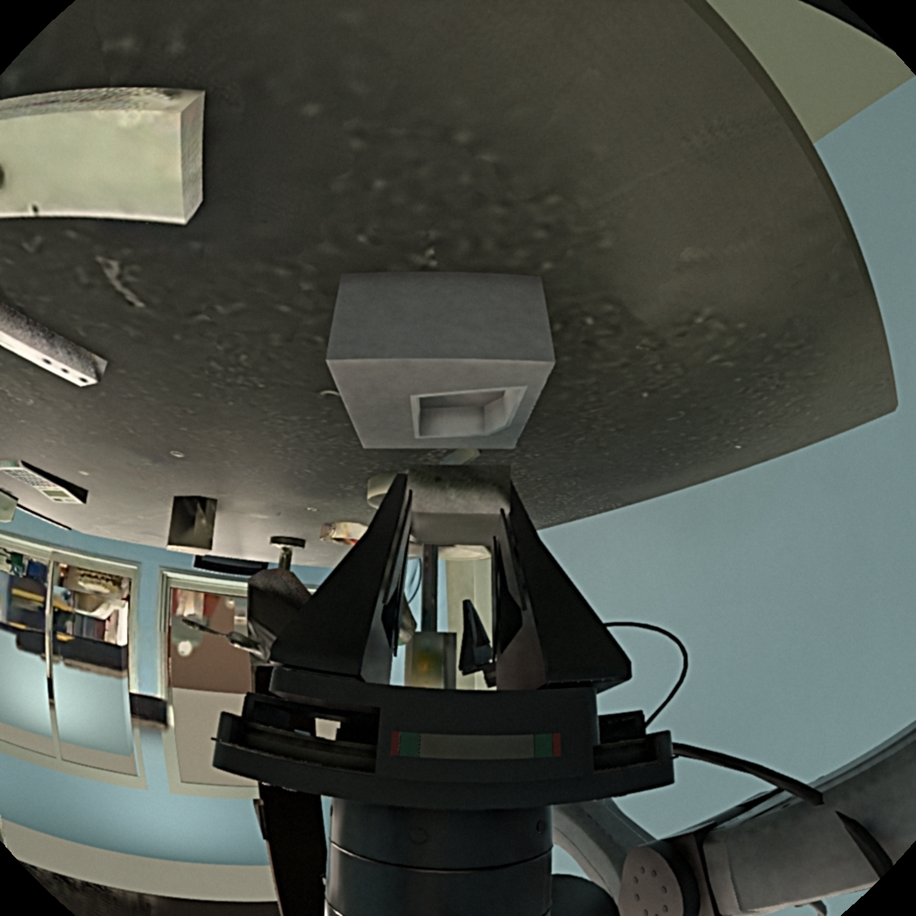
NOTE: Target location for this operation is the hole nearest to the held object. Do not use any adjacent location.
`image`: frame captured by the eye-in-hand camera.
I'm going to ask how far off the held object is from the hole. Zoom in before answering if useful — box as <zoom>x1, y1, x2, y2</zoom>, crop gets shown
<zoom>320, 360, 590, 630</zoom>
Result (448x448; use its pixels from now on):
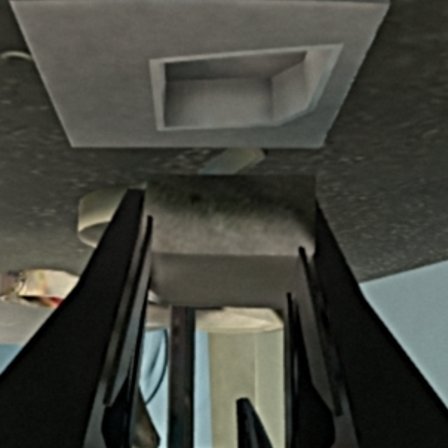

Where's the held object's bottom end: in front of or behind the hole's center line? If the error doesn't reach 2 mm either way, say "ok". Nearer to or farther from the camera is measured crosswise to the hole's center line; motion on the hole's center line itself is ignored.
ok

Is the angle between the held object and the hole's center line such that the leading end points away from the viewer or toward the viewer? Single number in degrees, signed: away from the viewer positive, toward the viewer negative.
1

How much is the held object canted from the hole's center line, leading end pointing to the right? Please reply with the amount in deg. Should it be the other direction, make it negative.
4

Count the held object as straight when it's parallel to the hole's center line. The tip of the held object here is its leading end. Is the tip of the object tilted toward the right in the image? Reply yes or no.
yes

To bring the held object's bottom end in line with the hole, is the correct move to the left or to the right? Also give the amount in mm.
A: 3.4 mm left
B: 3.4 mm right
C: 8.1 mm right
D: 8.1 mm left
B

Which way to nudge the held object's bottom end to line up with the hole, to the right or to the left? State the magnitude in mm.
Right, 3.4 mm
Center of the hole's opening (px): (238, 92)
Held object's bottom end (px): (226, 199)
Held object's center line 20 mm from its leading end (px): (220, 290)
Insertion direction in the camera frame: [-0.02, -0.94, 0.33]
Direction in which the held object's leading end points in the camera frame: [0.06, -0.93, 0.36]
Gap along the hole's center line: 25.9 mm
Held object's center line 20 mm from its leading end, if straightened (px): (227, 290)
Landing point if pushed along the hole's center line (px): (224, 91)
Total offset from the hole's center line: 3.4 mm
